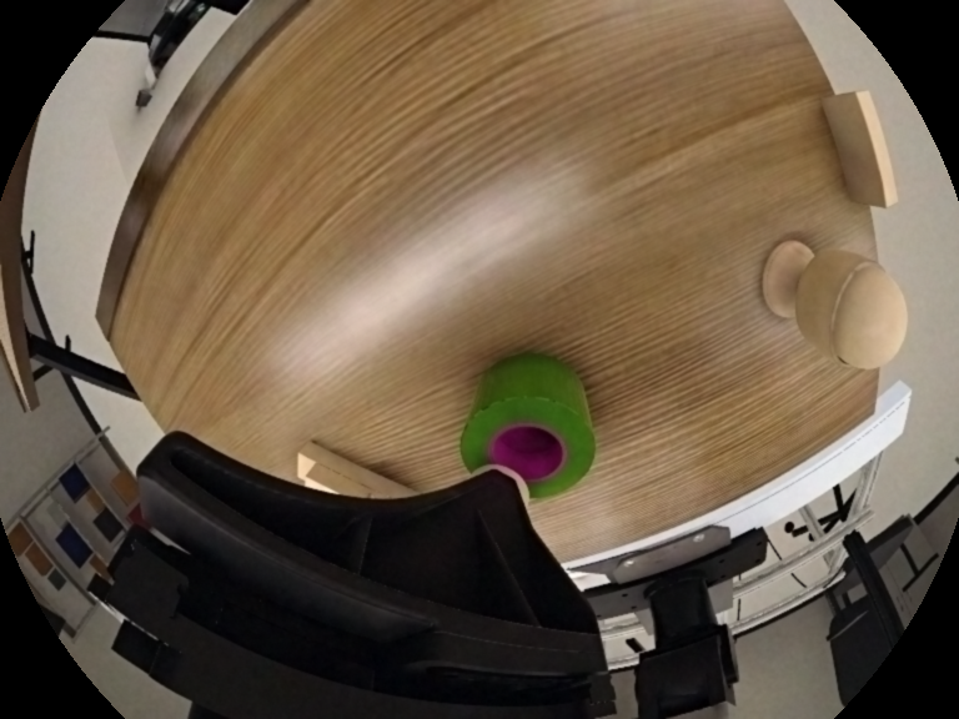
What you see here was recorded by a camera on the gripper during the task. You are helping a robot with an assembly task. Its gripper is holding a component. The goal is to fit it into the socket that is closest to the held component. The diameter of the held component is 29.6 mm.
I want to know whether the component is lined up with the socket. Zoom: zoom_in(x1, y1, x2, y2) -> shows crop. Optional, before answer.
zoom_in(430, 390, 640, 600)
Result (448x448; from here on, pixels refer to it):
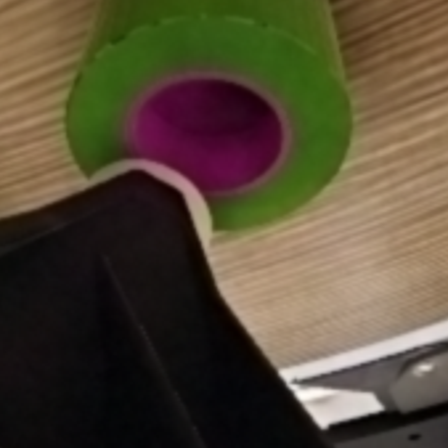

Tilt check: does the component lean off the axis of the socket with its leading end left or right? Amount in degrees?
right, 11.0°

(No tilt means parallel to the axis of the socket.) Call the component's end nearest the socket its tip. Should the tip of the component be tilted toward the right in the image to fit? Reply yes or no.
no

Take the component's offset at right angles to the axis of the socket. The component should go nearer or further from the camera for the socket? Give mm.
Nearer, 18.2 mm.

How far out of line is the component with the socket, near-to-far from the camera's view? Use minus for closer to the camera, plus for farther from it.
+18.2 mm

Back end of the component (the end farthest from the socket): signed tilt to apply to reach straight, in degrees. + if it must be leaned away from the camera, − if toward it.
15.7°

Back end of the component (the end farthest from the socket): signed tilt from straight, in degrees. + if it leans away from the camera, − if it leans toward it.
-15.7°

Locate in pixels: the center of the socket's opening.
(207,138)

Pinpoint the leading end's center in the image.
(145,219)

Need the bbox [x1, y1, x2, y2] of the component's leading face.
[81, 158, 211, 274]

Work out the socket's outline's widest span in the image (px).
149 px

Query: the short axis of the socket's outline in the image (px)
112 px

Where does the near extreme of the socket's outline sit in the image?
(215,78)

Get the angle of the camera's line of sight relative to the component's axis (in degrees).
34.7°

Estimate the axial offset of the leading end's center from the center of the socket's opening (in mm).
7.5 mm

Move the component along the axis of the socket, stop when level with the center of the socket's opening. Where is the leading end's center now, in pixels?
(149,194)
